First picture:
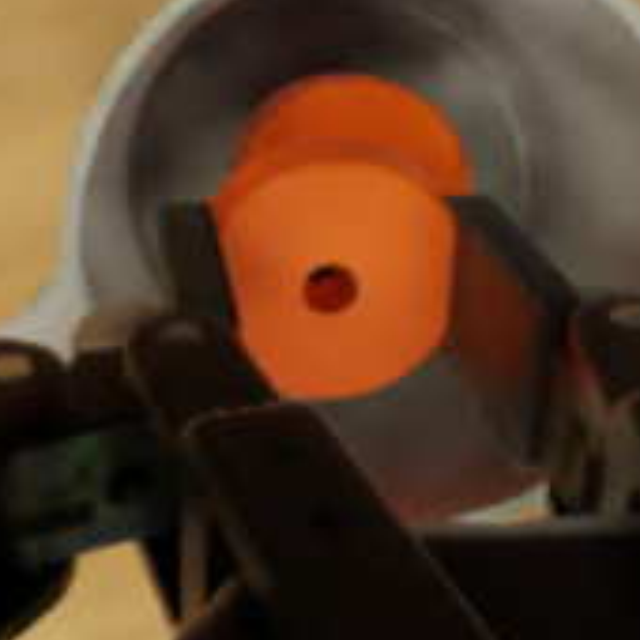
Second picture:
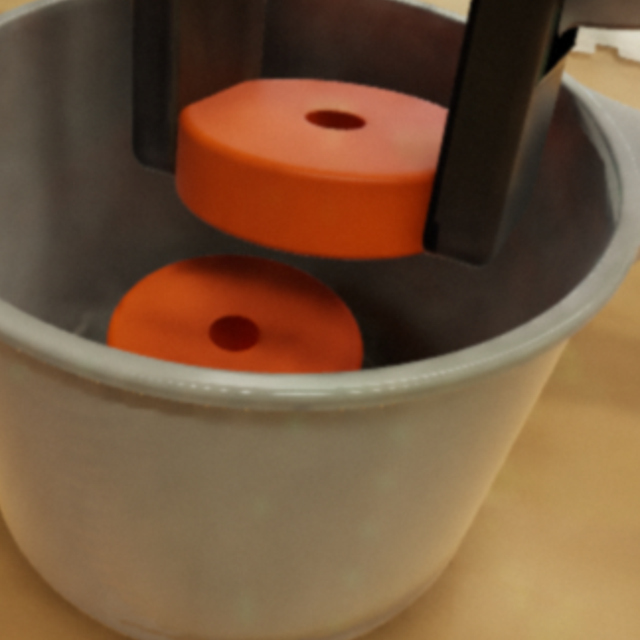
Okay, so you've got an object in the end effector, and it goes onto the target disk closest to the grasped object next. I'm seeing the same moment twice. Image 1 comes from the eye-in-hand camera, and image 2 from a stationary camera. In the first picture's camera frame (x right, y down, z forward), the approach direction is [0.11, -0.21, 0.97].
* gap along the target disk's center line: 25.0 mm
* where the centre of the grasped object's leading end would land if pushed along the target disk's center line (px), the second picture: (301, 337)
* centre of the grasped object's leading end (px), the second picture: (321, 196)
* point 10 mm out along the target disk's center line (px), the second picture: (239, 280)
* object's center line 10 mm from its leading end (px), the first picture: (332, 287)
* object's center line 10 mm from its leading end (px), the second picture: (331, 119)
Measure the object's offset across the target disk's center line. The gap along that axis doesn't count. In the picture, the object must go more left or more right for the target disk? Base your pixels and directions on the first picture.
More right
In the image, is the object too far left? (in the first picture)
Yes
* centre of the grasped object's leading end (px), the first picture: (318, 255)
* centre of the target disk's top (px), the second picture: (235, 333)
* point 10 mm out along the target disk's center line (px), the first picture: (363, 204)
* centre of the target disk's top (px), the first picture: (353, 192)
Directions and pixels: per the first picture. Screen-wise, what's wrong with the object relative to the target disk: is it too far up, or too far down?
It's too far down on the screen.
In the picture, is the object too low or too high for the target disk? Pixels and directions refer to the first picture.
It's too low in the picture.
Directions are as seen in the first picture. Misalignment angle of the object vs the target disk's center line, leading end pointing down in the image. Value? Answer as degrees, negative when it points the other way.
-12
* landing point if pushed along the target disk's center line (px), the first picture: (300, 219)
